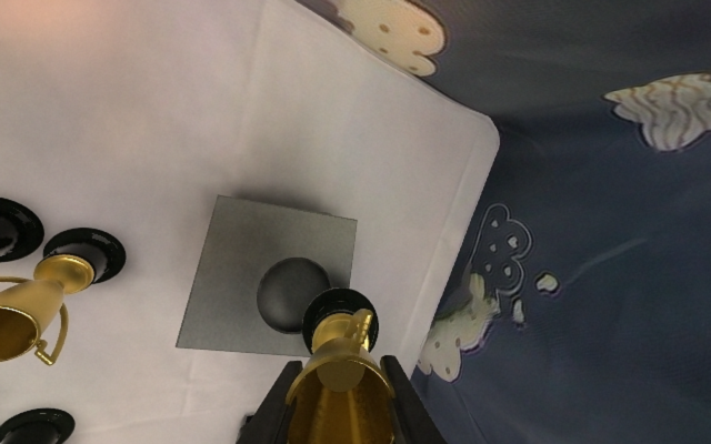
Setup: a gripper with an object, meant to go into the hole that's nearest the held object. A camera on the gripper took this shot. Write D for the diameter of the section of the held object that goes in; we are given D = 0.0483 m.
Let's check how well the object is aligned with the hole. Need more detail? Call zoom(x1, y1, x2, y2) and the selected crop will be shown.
zoom(160, 134, 470, 444)
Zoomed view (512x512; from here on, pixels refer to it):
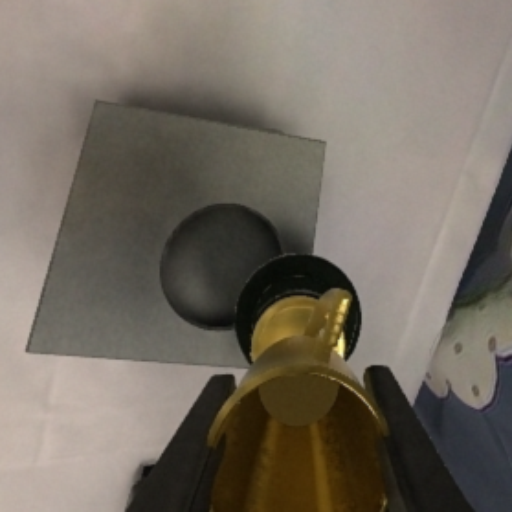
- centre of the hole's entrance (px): [225, 264]
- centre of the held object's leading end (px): [298, 317]
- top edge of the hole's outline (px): [228, 203]
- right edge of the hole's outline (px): [286, 264]
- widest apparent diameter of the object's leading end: 133 px
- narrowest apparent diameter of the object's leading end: 126 px
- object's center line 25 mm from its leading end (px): [298, 337]
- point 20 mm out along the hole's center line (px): [226, 266]
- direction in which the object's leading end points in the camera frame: [-0.06, 0.14, 0.99]
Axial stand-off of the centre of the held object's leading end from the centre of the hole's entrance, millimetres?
Hard to tell when looking along the axis: about 18 to 38 mm. A look from the side would help.
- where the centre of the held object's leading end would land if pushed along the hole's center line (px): [289, 310]
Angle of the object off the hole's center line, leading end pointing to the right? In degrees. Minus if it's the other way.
10.0
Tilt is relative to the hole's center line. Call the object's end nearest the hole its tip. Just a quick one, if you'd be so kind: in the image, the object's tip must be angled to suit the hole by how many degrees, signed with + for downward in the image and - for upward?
+6.2°
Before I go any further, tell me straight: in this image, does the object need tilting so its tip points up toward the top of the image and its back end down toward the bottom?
No
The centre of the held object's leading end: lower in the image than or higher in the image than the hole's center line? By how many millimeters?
lower, 19.2 mm
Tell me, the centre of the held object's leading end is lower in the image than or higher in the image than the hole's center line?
lower
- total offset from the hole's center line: 33.9 mm
